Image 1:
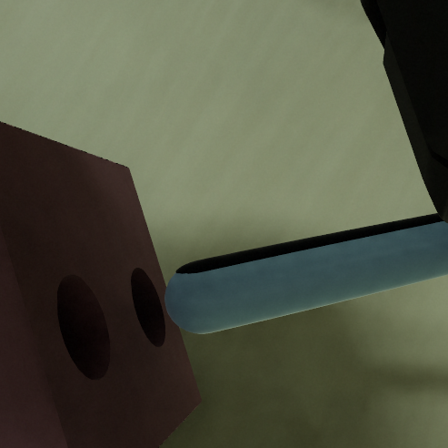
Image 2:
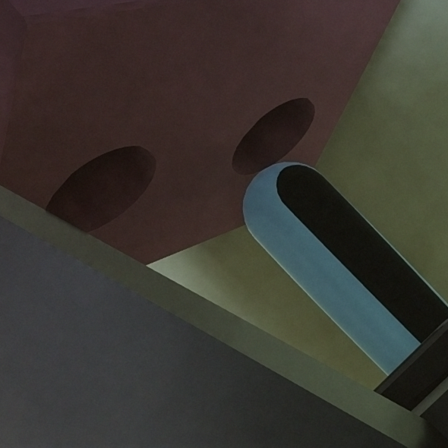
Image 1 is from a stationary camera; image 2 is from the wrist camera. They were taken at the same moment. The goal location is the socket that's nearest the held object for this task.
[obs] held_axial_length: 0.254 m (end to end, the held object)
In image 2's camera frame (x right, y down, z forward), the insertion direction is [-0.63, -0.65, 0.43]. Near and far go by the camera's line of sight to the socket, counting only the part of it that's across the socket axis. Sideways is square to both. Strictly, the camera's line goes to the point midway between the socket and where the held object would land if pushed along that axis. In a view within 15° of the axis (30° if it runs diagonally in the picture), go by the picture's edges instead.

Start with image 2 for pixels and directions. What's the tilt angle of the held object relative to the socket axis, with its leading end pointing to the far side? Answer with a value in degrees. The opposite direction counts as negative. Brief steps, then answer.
If it were straight, the held object would be seen about 65° from end-on
It's seen about 74° from end-on
Its tail end leans 74 - 65 = 9° to the far side, so its leading end points to the near side
=> -9
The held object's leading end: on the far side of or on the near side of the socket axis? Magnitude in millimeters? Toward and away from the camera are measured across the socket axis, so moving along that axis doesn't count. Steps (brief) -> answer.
Image 2: leading end at (259, 175), socket at (274, 137)
Image 1: leading end at (165, 305), socket at (149, 307)
Let g be the gap along the axis, d the offset away from image 2's camera, and s the offset to the right in image 2
s ≈ -6.0 mm
In image 2 it looks 2.5 mm out along the axis: 0.9 g + 0.44 d + 0.01 s = 2.5
In image 1 it looks 0.6 mm across the axis (down is positive): 0.67 d - 0.75 s = 0.6
Solving: g = 5.7 mm, d = -5.8 mm
=> near side, 5.8 mm
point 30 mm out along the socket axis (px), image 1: (297, 260)
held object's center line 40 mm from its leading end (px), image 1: (390, 260)
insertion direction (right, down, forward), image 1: [-0.92, 0.30, 0.25]
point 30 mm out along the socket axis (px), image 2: (402, 265)
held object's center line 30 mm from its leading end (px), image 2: (395, 320)
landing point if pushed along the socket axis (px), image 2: (236, 151)
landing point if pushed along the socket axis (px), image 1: (137, 314)
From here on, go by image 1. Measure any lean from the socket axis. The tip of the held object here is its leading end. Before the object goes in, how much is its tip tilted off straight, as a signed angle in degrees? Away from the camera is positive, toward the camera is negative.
-6°
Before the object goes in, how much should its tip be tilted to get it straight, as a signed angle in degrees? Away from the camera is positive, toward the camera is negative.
+6°
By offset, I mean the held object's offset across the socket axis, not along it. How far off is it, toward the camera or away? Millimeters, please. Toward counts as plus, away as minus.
+8.3 mm
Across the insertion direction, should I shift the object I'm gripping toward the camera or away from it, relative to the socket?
I should shift it away from the camera.
